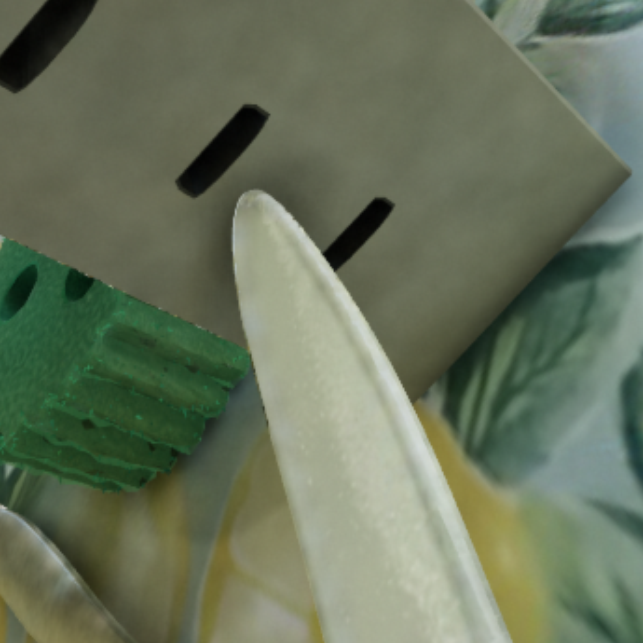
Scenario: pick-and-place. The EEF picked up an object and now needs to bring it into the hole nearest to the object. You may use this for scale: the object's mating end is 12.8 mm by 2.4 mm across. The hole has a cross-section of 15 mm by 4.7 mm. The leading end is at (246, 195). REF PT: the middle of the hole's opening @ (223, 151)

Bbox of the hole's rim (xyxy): [179, 107, 265, 193]
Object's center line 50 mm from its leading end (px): (384, 547)
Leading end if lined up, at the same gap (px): (227, 160)
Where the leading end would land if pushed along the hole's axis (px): (242, 185)
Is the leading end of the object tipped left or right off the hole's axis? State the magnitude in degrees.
Right, 1°
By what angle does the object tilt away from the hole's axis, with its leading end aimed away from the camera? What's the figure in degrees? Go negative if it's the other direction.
-1
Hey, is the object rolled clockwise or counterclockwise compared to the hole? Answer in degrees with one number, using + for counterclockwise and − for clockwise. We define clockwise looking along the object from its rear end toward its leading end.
-6
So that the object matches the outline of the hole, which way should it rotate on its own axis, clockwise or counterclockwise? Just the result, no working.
Counterclockwise
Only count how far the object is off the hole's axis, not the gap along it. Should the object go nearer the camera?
Yes
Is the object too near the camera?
No
